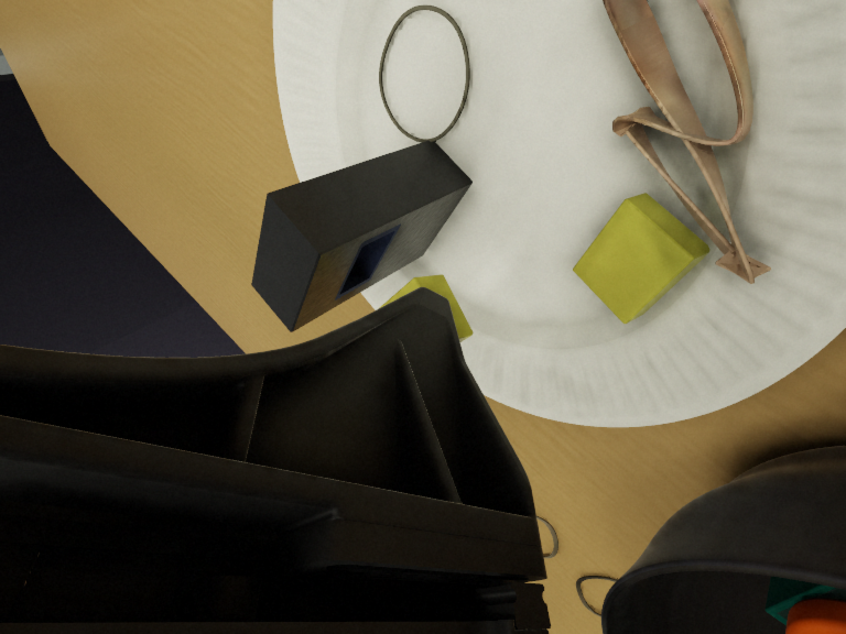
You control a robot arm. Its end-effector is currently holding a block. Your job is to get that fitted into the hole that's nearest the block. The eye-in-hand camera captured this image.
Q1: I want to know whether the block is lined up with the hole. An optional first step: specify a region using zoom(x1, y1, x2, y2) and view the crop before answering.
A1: zoom(270, 180, 480, 390)
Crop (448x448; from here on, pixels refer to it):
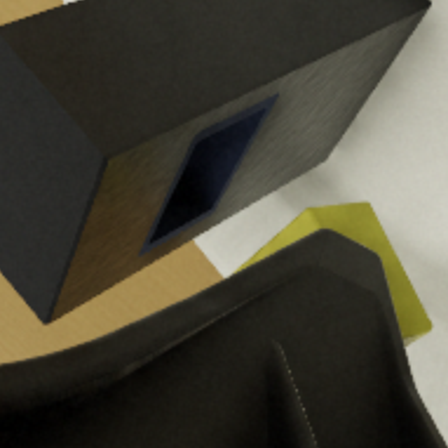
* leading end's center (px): (284, 248)
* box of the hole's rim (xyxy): [147, 106, 268, 245]
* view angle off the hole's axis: 73°
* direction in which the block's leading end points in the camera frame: [-0.43, -0.87, 0.22]
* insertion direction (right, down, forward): [-0.66, -0.74, 0.12]
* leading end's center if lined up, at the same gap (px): (275, 259)
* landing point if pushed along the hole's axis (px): (214, 167)

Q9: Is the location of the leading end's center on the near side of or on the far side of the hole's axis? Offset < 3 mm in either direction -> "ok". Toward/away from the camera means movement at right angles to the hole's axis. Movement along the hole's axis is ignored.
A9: ok

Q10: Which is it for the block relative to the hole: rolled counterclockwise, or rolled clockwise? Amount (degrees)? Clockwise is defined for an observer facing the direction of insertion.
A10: 13° clockwise

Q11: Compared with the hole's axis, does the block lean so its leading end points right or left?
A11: right

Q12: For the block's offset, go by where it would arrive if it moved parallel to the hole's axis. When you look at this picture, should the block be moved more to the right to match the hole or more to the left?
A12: left

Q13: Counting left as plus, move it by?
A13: 2.5 mm

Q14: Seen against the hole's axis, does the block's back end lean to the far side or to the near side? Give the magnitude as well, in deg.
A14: 6° to the near side
